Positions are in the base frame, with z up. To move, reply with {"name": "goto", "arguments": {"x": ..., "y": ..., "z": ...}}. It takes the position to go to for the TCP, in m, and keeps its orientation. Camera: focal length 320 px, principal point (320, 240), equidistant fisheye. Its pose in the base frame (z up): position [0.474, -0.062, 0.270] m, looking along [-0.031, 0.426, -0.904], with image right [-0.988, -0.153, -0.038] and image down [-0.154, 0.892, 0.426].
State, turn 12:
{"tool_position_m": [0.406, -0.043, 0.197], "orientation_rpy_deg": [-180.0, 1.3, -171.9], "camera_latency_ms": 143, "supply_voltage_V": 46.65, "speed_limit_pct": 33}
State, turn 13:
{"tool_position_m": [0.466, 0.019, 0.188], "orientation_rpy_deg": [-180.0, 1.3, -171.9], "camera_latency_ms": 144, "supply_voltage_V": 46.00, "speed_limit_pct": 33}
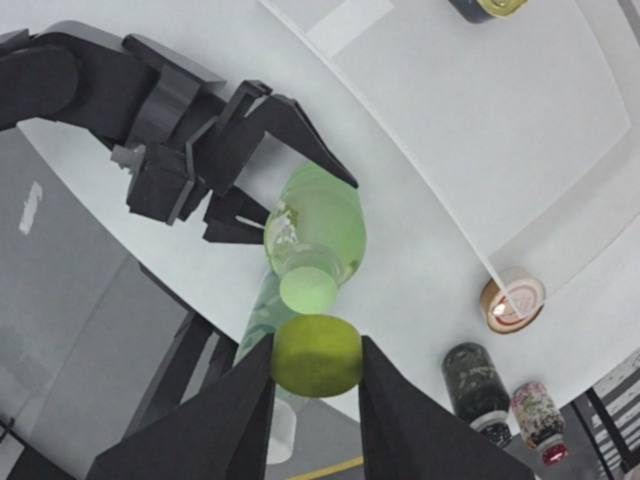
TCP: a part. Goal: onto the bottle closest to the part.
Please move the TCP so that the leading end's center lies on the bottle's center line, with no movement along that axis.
{"name": "goto", "arguments": {"x": 0.471, "y": 0.023, "z": 0.188}}
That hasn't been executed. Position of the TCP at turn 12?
[0.406, -0.043, 0.197]
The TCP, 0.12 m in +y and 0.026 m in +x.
{"name": "goto", "arguments": {"x": 0.492, "y": 0.139, "z": 0.188}}
